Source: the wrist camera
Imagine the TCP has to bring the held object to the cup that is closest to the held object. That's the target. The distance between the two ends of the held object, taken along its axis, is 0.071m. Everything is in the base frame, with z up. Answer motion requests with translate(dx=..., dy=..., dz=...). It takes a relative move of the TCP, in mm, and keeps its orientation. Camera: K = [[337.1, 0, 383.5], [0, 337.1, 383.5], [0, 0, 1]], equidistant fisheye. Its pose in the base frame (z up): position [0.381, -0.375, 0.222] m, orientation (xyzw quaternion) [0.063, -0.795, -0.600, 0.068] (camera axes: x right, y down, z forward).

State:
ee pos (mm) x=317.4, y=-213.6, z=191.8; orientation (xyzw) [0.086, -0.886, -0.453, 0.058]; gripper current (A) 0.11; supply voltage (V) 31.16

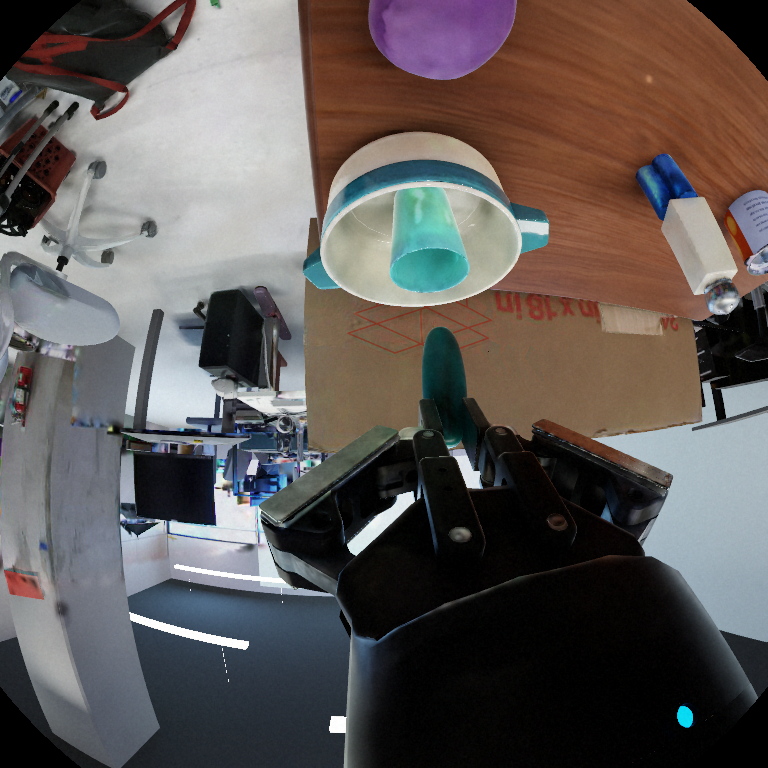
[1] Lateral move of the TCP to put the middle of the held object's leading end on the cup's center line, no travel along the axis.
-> translate(dx=6.2, dy=-10.5, dz=0.0)
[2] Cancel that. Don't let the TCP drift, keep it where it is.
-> translate(dx=0.0, dy=0.0, dz=0.0)
